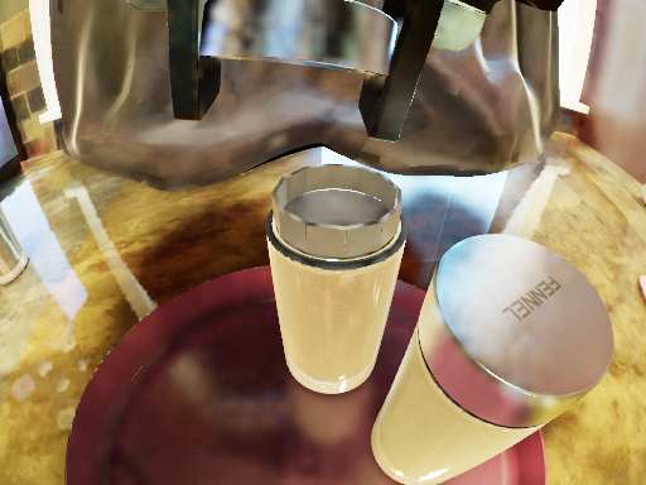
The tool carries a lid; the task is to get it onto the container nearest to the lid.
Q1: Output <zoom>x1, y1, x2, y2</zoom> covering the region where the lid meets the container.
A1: <zoom>120, 0, 510, 390</zoom>
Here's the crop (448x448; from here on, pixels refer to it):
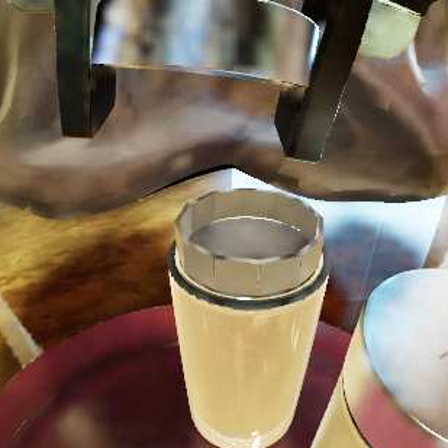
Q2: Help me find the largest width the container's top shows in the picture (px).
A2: 151
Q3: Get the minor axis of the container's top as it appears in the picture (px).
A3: 75
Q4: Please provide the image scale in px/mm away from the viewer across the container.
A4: 2.0
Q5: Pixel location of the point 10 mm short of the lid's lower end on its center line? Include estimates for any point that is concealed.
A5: (207,25)
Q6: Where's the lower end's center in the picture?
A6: (200,71)
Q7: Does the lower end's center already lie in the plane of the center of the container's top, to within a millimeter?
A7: no
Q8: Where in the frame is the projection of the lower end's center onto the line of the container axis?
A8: (254,70)
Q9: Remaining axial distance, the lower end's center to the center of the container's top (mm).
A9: 36.1 mm
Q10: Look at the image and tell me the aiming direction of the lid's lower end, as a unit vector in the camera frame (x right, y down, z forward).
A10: [-0.14, 0.85, 0.51]
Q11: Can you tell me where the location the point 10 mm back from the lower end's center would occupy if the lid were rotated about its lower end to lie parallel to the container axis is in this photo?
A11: (199,24)
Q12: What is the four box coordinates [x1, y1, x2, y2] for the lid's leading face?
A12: [90, 63, 308, 88]
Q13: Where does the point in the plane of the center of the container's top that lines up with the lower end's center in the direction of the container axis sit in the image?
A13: (205,224)
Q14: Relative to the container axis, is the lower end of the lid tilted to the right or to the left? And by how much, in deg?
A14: 8.2° left
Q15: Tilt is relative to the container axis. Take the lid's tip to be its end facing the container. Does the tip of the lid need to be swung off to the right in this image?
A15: Yes.
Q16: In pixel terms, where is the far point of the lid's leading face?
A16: (204,74)
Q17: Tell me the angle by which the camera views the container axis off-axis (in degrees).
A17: 60.8
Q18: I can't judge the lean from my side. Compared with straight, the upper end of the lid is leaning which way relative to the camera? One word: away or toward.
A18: away
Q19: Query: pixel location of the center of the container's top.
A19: (250,218)
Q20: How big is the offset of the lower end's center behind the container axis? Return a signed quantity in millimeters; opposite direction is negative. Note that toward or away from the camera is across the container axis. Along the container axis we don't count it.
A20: -2.7
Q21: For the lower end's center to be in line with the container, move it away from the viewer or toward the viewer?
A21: away
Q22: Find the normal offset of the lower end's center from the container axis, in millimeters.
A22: 11.4
